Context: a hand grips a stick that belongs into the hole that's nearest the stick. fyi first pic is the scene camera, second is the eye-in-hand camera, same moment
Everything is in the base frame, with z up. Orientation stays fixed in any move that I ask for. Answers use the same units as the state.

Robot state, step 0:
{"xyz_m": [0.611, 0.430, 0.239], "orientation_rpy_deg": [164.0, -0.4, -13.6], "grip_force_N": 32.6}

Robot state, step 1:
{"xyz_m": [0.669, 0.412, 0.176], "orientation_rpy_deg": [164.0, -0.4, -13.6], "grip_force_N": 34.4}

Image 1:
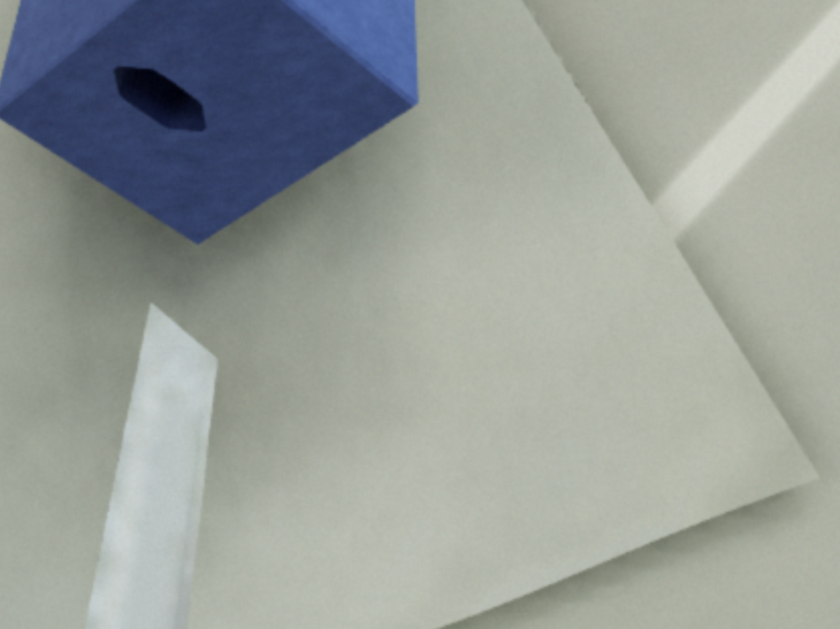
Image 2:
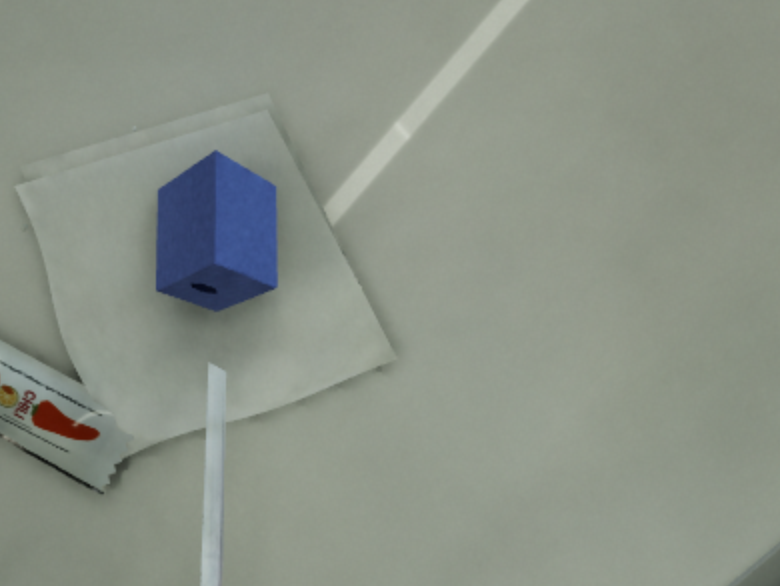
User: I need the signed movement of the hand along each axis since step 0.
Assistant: [0.058, -0.018, -0.063]
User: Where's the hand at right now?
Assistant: [0.669, 0.412, 0.176]
